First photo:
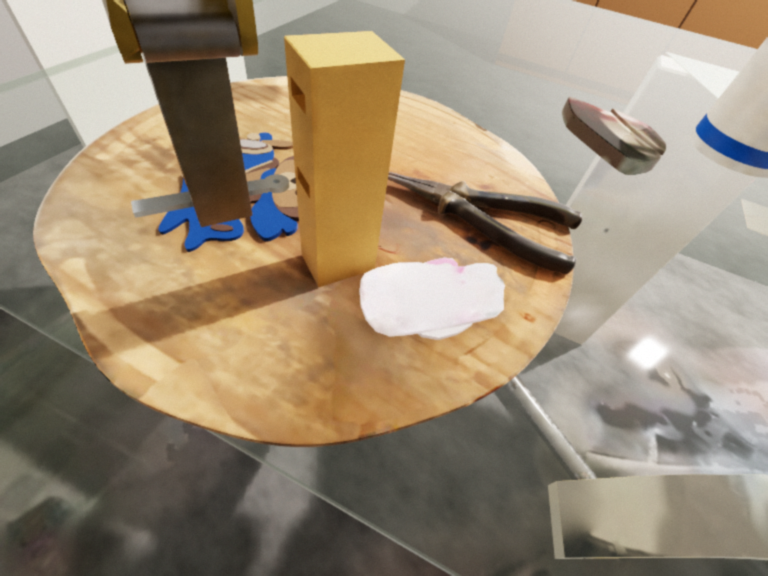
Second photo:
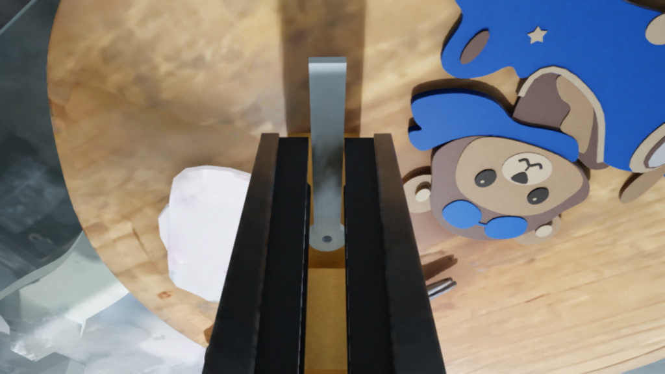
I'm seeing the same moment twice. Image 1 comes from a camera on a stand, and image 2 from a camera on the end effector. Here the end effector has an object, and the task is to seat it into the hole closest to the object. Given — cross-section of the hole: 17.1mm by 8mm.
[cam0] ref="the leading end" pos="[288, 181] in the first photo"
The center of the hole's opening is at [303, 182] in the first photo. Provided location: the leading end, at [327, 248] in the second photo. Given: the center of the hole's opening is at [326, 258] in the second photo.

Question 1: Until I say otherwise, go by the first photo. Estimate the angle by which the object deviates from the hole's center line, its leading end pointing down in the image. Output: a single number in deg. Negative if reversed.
1.1
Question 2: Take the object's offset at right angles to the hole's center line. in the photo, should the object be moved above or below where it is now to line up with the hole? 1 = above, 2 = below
2
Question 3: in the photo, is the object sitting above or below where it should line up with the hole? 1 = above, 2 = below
1
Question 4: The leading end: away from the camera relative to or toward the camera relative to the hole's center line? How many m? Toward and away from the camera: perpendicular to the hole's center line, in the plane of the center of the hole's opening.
toward, 0.0010 m
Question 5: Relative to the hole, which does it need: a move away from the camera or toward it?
away
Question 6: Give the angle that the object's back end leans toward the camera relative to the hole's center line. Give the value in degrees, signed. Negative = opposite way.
1.0
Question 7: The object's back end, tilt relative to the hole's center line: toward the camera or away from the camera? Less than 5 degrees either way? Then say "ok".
ok
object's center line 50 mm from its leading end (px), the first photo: [175, 201]
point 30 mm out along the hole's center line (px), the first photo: [241, 194]
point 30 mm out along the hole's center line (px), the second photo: [326, 190]
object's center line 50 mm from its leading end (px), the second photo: [327, 117]
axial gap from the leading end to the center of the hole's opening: 0.0073 m
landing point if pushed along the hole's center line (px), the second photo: [326, 263]
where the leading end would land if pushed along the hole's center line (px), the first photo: [303, 178]
